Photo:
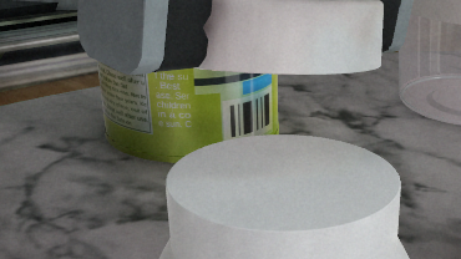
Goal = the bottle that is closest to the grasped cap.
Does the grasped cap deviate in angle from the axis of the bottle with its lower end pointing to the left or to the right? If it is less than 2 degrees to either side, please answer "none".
none

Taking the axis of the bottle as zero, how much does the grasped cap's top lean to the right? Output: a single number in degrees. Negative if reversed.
1

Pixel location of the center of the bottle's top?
[285, 177]

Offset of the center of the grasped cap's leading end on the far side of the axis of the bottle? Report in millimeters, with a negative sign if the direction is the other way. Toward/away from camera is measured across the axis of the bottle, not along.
36.0

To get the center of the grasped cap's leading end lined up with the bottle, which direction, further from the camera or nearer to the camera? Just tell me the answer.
Nearer

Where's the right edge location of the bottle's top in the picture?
[400, 177]

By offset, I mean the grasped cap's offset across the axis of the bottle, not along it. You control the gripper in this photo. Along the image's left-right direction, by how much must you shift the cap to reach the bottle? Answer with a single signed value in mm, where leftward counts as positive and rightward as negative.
-2.9 mm

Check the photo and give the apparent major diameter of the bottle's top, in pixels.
235

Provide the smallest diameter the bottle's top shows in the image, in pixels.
97

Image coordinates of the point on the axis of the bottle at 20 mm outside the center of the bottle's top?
[284, 65]

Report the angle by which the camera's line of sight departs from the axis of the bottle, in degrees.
66

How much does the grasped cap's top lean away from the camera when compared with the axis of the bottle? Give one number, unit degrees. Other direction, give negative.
10

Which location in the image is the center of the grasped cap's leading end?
[267, 59]

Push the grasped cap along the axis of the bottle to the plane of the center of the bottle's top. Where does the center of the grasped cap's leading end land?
[268, 107]

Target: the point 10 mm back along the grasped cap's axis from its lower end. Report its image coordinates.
[267, 9]
